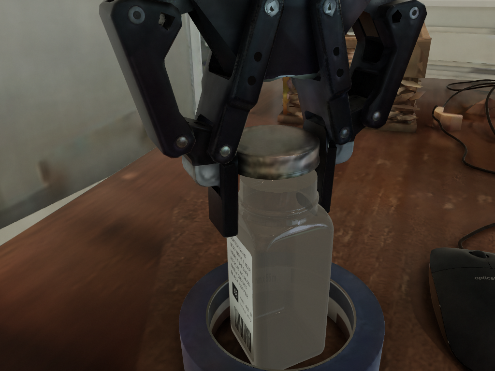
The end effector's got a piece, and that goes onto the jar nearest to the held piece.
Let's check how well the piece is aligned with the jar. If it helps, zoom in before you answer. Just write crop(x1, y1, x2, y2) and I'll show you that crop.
crop(210, 90, 350, 230)
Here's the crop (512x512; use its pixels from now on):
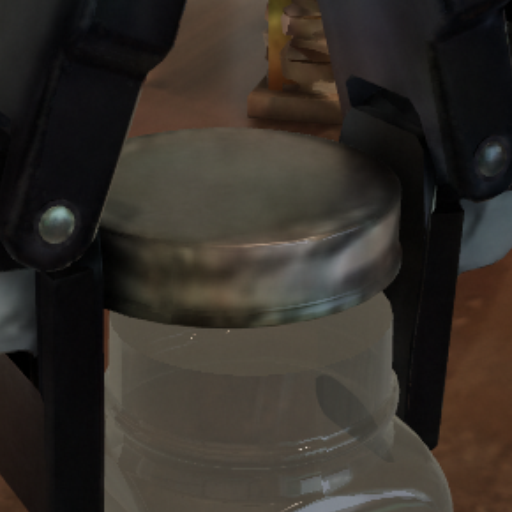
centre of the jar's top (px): [250, 308]
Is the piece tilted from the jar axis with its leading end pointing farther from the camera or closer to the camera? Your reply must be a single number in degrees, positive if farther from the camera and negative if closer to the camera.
0
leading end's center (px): [226, 256]
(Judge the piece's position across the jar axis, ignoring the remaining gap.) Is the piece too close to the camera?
No.
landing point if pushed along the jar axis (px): [225, 291]
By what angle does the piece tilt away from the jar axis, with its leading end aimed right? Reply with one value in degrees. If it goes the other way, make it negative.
0
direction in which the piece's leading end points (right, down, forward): [0.01, 0.90, 0.44]
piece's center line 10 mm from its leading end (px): [226, 184]
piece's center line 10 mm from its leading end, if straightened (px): [226, 184]
